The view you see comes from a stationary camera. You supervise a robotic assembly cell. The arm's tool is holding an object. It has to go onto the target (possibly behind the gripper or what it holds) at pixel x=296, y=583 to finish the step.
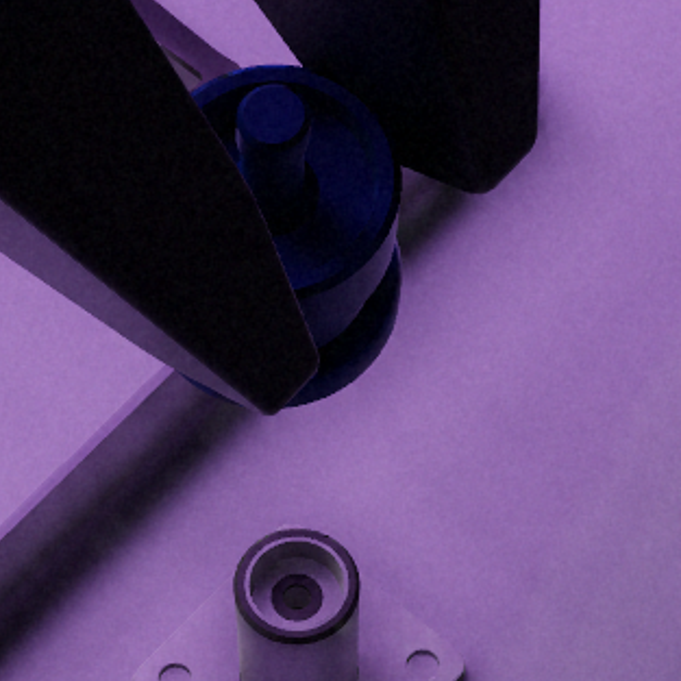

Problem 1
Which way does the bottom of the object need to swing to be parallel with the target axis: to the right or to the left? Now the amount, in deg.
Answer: right, 0.8°
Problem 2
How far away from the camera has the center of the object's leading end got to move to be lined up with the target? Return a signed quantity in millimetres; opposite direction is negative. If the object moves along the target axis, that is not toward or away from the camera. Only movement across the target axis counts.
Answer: -4
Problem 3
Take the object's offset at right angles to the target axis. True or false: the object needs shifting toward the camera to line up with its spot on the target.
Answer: True
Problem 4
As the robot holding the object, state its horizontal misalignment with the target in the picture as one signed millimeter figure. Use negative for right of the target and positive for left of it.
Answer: +1 mm
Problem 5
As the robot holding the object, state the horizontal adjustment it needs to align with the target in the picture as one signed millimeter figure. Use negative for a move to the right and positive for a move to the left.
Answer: -1 mm
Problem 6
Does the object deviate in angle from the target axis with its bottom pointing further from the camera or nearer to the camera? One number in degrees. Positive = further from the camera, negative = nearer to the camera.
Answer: 6.8
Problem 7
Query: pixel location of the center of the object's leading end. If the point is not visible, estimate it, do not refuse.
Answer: (272, 294)
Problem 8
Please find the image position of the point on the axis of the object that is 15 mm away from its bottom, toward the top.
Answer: (272, 179)
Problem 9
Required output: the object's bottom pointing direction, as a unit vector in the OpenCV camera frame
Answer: [0.04, 0.28, 0.96]
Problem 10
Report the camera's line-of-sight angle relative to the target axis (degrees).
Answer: 24.7°
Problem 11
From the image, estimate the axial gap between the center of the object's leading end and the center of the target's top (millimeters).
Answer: 31 mm
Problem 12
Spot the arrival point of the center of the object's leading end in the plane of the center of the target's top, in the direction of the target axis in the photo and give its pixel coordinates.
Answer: (280, 528)
